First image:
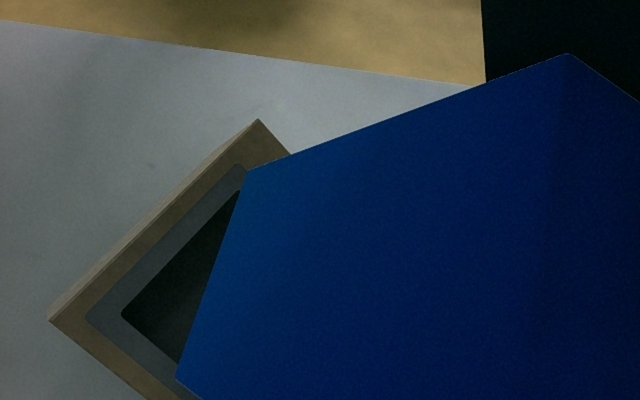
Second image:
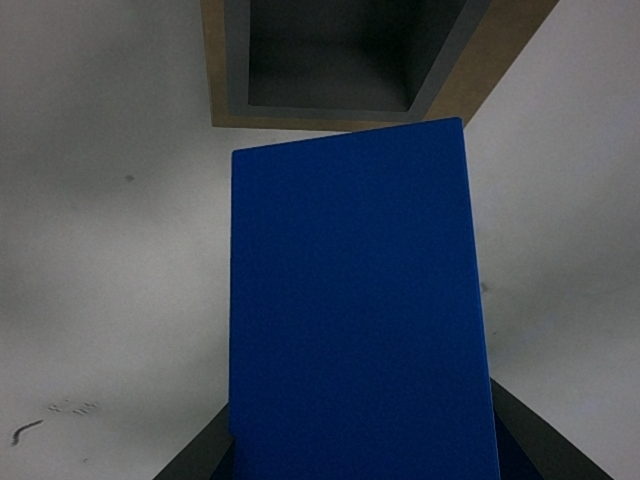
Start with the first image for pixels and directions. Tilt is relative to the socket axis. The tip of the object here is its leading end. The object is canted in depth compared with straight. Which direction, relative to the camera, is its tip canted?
Toward the camera
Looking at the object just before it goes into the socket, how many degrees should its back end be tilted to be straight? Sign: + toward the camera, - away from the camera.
+3°
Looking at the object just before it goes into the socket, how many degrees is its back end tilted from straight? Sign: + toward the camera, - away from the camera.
-3°
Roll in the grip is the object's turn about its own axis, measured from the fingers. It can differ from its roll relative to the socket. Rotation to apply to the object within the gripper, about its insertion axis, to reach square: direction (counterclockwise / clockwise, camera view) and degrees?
clockwise, 10°
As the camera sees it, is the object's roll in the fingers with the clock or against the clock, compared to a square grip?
against the clock
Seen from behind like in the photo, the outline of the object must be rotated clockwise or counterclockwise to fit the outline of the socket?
clockwise
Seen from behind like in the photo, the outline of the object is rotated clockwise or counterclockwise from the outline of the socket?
counterclockwise
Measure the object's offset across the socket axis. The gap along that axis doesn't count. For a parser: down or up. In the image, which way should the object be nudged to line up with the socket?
down
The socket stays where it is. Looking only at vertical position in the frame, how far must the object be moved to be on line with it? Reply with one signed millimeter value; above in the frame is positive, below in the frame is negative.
-2.4 mm
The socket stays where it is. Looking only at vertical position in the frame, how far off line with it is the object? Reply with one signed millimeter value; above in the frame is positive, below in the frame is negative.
+2.4 mm
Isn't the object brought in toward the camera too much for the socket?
No
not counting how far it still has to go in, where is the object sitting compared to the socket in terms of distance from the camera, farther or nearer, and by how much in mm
farther, 1.5 mm
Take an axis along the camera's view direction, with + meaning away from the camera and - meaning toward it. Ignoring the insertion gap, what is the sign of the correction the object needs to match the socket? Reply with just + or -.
-
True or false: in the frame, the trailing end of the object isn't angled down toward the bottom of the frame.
False
